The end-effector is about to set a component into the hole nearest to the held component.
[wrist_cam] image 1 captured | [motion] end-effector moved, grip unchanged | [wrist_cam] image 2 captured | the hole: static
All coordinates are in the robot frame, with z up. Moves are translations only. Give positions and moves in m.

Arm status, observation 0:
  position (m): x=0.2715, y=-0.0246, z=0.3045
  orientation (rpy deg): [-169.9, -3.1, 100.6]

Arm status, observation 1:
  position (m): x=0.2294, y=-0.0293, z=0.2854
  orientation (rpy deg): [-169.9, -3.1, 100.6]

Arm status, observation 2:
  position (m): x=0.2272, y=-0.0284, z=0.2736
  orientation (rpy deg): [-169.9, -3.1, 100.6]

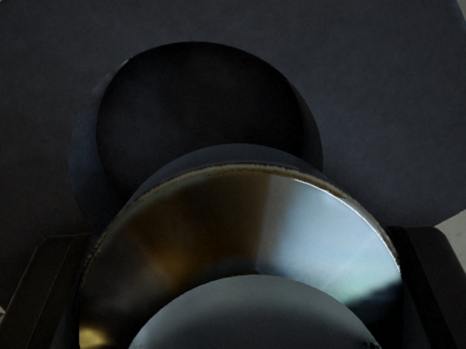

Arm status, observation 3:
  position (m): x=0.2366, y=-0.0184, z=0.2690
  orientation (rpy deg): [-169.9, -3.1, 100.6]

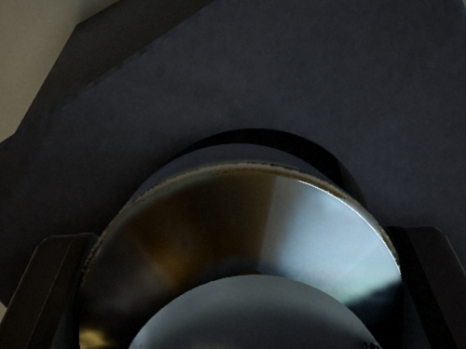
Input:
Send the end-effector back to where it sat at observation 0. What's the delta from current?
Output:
x=0.0349, y=-0.0062, z=0.0355

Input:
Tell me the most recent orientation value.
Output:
[-169.9, -3.1, 100.6]

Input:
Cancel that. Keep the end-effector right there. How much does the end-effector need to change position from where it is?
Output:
x=0.0000, y=0.0000, z=0.0000
